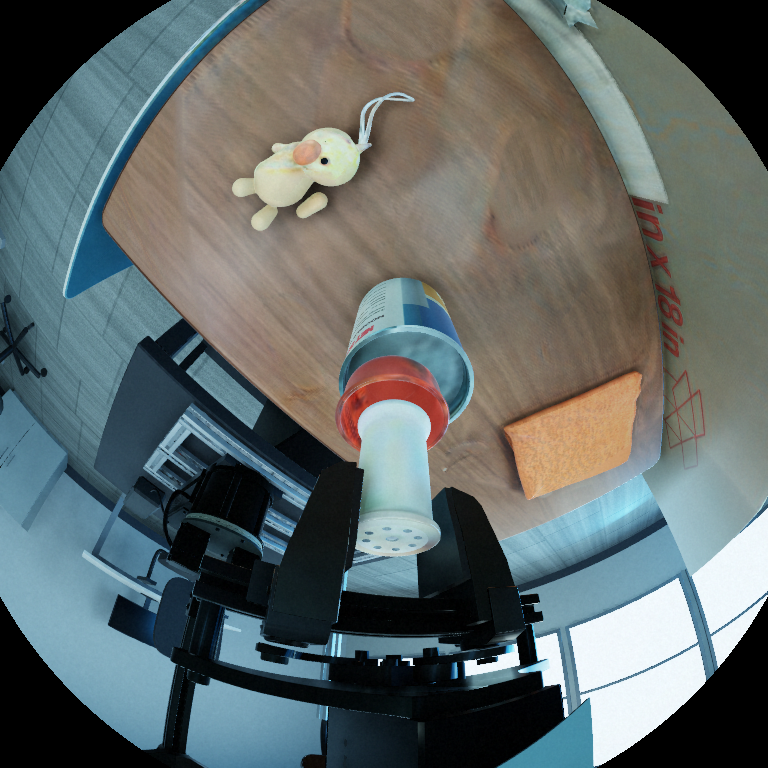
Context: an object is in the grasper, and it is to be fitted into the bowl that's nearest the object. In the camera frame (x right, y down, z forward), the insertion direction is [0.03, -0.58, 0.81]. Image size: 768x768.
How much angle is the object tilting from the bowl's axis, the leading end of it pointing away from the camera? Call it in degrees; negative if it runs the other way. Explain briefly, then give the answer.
If it were straight, the object would be seen about 44° from end-on
It's seen about 45° from end-on
Its back end leans 45 - 44 = 1° farther from the camera, so its leading end points closer to the camera
So: -1
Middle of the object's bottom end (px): (394, 426)
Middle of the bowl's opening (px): (392, 423)
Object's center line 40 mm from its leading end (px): (392, 515)
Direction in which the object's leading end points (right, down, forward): [0.04, -0.60, 0.80]
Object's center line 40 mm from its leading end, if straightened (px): (393, 514)
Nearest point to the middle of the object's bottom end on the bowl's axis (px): (392, 426)
